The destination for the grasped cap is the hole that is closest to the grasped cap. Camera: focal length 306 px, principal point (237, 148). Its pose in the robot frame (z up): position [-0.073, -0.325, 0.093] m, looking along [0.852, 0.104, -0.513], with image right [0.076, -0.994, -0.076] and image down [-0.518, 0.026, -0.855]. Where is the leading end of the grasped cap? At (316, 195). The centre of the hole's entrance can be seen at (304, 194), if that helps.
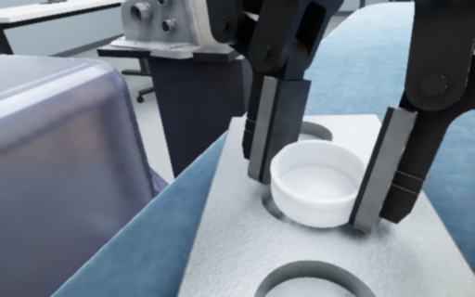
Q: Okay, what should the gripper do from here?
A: Tilt the grasped cap's top 5° to the far side, pivoting on its lower end. Shift the grasped cap 4 mm left and 4 mm to the far side. Then guide it straight in.
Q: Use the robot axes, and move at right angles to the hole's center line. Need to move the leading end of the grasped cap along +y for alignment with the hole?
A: yes
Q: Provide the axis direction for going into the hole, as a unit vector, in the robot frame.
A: [0.00, 0.00, -1.00]
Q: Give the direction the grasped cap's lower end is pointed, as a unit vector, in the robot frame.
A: [0.09, 0.01, -1.00]
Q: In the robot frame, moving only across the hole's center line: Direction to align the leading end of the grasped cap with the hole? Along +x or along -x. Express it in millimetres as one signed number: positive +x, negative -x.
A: +4
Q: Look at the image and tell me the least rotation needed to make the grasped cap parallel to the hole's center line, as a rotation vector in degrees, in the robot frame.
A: [-1, 5, 0]
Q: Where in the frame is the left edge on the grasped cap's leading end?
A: (273, 190)
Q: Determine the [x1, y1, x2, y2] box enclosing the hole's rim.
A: [260, 169, 351, 227]
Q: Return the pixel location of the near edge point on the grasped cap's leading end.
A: (314, 229)
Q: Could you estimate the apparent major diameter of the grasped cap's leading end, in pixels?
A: 90
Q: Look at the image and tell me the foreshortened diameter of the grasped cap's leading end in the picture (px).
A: 61
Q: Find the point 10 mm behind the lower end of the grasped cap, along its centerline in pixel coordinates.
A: (318, 174)
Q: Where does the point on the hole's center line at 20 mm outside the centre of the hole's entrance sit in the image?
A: (306, 149)
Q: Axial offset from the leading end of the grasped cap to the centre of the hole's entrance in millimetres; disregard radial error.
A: 3 mm
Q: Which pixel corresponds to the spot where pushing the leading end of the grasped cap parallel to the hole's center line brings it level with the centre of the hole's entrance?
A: (315, 202)
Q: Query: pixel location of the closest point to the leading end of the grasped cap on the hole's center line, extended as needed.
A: (305, 187)
